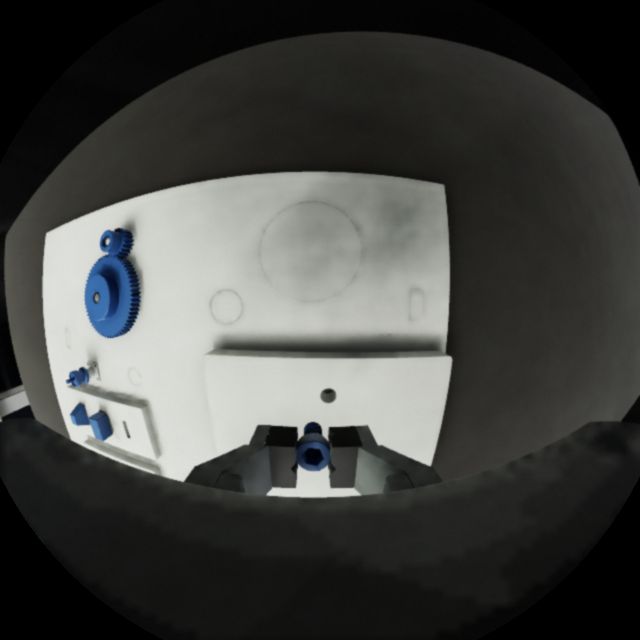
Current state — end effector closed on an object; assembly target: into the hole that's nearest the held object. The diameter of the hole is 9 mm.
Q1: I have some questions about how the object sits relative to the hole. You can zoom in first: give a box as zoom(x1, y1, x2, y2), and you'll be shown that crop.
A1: zoom(270, 360, 410, 500)
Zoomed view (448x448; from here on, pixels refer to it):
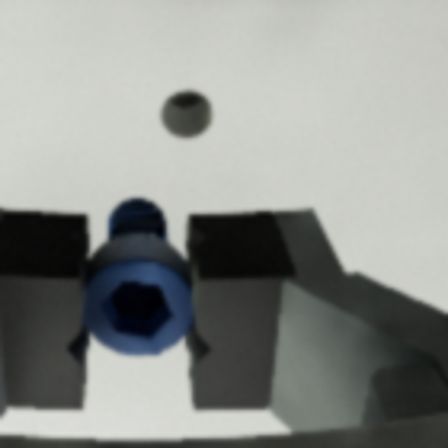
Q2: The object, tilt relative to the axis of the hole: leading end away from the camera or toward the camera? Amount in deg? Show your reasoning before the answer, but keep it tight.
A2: If it were straight, the object would be seen about 32° from end-on
It's seen about 20° from end-on
Its back end leans 32 - 20 = 12° toward the camera, so its leading end points away from the camera
So: away, 12°
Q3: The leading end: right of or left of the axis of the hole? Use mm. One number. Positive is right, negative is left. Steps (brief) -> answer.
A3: Leading end at [137, 223], hole at [187, 114]
Gap along the axis ≈ 31.7 mm
Pushed straight in, it lands at [142, 130]
Its miss has a component of 45.2 px left
Scale that way ≈ 5.61 px/mm
Offset = 45.2 / 5.61 = 8.1 mm
So: -8.1
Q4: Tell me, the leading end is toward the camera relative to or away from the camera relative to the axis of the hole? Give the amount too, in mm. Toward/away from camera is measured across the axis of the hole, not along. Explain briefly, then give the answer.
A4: Leading end at [137, 223], hole at [187, 114]
Gap along the axis ≈ 31.7 mm
Pushed straight in, it lands at [142, 130]
Its miss has a component of 15.3 px away from the camera
Scale that way ≈ 5.01 px/mm
Offset = 15.3 / 5.01 = 3.1 mm
So: away, 3.1 mm
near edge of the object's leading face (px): [136, 196]
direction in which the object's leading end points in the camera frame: [-0.02, 0.09, 1.00]
